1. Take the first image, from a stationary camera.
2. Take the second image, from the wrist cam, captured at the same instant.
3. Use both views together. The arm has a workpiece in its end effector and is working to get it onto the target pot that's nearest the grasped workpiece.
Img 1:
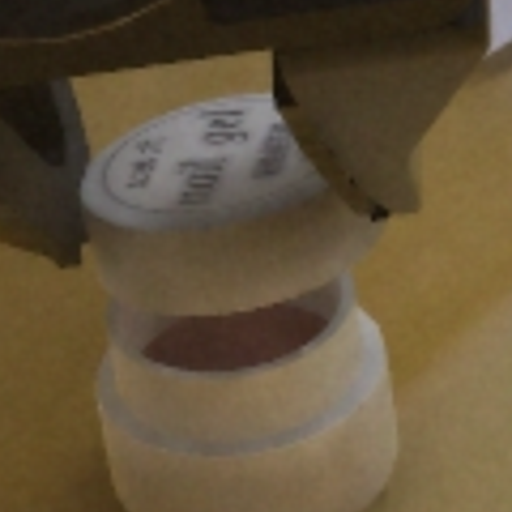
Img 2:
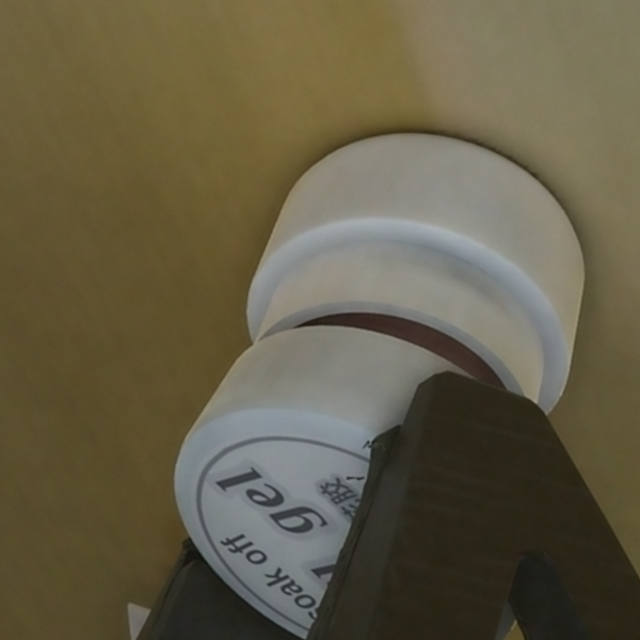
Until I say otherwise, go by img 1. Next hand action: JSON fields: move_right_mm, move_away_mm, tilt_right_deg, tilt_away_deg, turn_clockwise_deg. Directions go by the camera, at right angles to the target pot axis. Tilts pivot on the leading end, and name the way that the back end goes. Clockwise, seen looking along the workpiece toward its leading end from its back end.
{"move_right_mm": -2.4, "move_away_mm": 0.5, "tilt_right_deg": 3, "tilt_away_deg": -9, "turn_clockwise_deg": 0}
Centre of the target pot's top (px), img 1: (229, 303)
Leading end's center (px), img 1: (241, 243)
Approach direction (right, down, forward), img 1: [0.15, 0.79, 0.59]
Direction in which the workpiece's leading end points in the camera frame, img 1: [0.21, 0.86, 0.46]
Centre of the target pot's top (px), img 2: (385, 409)
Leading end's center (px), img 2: (383, 461)
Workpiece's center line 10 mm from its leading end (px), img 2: (342, 540)
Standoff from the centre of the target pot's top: 8.3 mm
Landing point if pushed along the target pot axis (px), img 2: (401, 398)
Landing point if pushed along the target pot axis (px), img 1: (250, 302)
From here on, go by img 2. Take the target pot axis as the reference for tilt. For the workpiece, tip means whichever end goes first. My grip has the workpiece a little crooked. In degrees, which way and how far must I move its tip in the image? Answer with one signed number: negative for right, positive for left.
9°
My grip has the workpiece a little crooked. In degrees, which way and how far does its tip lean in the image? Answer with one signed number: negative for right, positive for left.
-9°
